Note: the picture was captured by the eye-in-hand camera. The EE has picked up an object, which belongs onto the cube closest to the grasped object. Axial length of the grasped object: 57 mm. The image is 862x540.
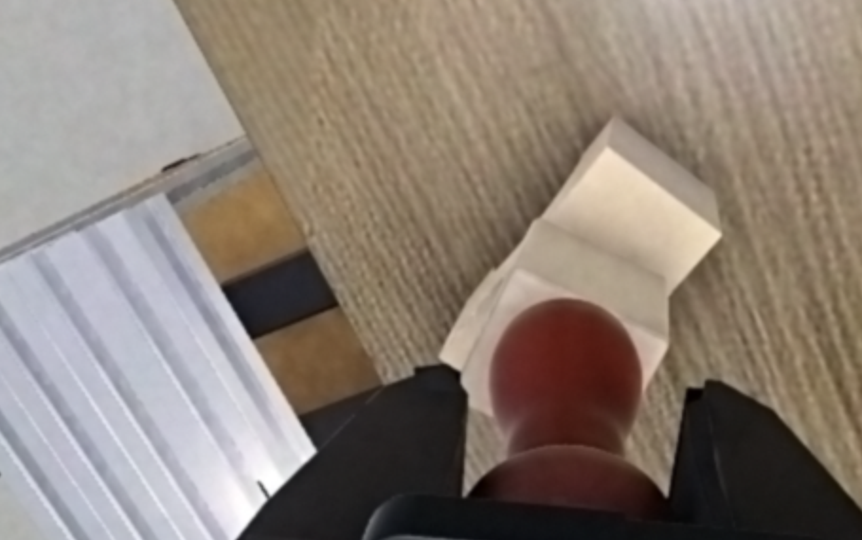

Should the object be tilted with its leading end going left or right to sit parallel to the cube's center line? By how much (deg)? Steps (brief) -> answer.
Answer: Leading end at (565, 360)
30 mm back along its center line: (565, 470)
If it were straight, that would be at (541, 467)
The difference has a component of 24.0 px right
At about 7.42 px/mm, that's 24.0 / 7.42 = 3.2 mm
Its rear end leans asin(3.2 / 30) = 6° that way, so its leading end points left
Answer: Right, 6 degrees

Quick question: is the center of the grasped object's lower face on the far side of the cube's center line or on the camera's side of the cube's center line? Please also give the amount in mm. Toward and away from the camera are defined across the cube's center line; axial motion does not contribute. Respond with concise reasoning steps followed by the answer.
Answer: Leading end at (565, 360), cube at (558, 373)
Gap along the axis ≈ 3.1 mm
Pushed straight on, it lands at (567, 351)
Its miss has a component of 23.2 px towards the camera
Scale that way ≈ 5.13 px/mm
Offset = 23.2 / 5.13 = 4.5 mm
Answer: Camera's side, 4.5 mm

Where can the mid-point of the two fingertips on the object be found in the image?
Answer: (571, 450)

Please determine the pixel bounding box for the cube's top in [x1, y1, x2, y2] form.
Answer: [447, 267, 675, 472]

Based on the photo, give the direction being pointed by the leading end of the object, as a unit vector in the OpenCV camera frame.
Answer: [-0.01, -0.31, 0.95]
